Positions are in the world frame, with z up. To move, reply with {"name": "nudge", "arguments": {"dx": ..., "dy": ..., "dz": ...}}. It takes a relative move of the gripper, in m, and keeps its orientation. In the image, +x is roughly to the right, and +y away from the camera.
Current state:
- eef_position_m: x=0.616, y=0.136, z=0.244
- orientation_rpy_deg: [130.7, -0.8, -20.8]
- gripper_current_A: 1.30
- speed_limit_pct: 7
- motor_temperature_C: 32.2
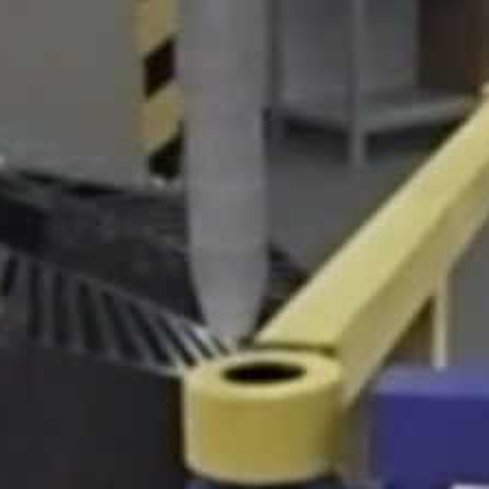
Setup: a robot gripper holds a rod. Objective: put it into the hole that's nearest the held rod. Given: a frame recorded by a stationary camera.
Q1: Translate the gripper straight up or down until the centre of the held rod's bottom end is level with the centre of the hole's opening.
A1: {"name": "nudge", "arguments": {"dx": 0.000, "dy": 0.000, "dz": -0.006}}
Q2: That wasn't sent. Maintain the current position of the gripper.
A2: {"name": "nudge", "arguments": {"dx": 0.000, "dy": 0.000, "dz": 0.000}}
